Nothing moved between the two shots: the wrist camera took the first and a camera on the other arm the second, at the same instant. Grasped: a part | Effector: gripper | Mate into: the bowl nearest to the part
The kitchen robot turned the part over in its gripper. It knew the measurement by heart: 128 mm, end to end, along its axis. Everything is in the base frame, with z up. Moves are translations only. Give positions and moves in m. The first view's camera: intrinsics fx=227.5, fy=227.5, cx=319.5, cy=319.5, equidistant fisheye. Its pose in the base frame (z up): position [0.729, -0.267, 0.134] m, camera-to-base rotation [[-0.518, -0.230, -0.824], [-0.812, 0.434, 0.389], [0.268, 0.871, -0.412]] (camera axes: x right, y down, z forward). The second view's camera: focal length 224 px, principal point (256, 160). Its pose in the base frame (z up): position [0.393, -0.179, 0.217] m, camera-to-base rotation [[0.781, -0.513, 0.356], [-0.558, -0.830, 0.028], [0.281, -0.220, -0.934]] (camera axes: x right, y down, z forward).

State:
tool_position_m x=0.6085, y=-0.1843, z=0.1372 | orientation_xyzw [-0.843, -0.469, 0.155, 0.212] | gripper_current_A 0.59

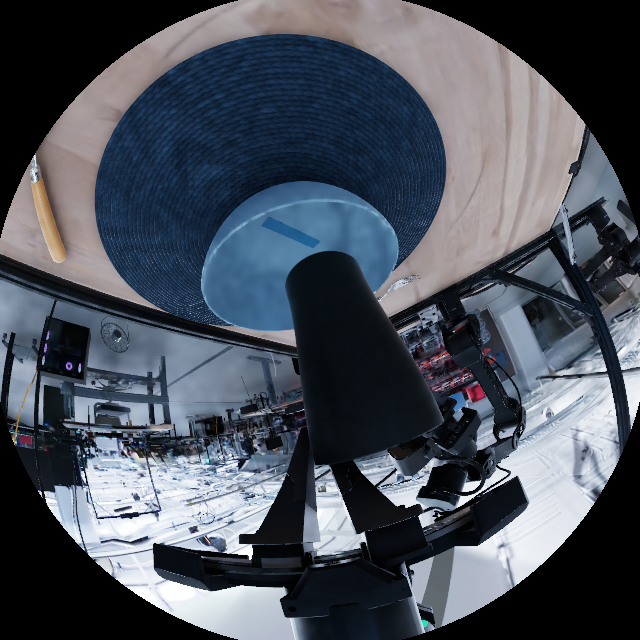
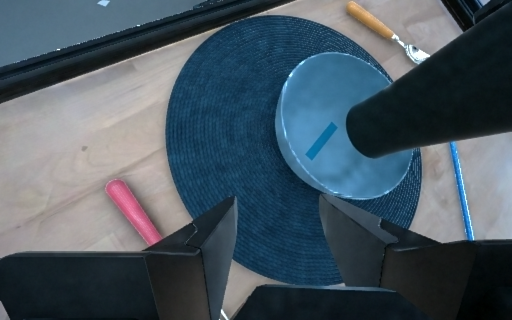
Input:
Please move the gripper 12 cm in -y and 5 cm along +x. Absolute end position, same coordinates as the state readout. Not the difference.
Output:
x=0.6585, y=-0.3043, z=0.1372
